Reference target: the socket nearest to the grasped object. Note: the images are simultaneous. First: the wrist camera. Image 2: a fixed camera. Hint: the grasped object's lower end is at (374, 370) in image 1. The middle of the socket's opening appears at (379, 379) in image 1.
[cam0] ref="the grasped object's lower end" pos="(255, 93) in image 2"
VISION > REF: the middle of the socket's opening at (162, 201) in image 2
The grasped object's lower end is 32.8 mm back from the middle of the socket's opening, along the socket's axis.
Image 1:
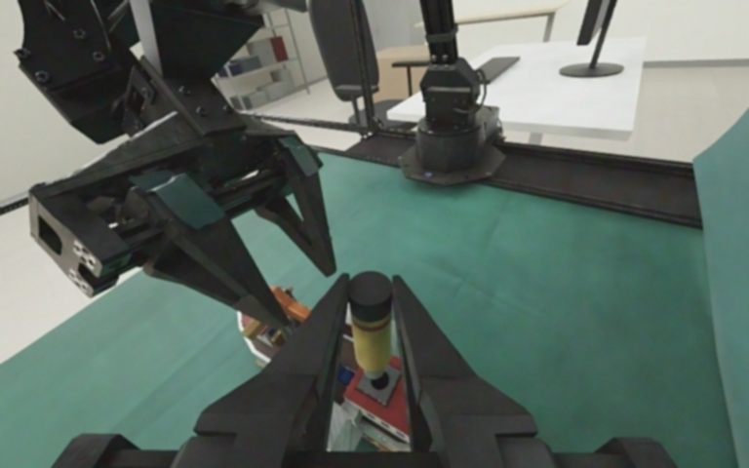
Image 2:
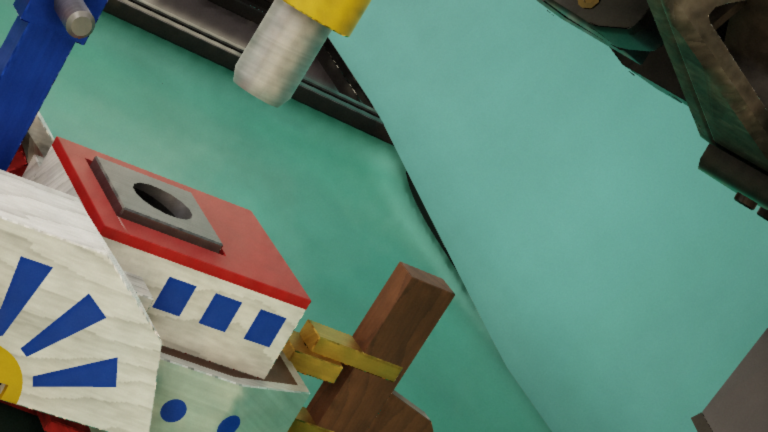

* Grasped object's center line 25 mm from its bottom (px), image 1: (373, 350)

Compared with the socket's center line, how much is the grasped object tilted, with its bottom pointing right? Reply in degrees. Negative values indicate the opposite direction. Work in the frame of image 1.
-7

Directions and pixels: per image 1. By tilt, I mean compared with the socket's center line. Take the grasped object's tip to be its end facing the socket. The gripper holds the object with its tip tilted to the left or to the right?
The tip is tilted to the left.

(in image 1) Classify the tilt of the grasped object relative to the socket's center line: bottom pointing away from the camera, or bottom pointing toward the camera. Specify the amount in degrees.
Toward, 1°
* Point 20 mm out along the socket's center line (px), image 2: (205, 125)
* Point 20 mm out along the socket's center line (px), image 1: (376, 368)

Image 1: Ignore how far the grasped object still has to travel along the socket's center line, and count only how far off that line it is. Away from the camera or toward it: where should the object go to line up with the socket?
Away from it

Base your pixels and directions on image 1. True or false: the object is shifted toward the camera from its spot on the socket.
True
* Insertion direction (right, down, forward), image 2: [-0.50, 0.83, 0.25]
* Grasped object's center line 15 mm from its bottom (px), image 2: (291, 34)
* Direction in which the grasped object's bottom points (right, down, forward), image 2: [-0.52, 0.84, 0.13]
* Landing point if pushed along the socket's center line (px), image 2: (184, 218)
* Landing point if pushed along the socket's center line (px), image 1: (380, 389)
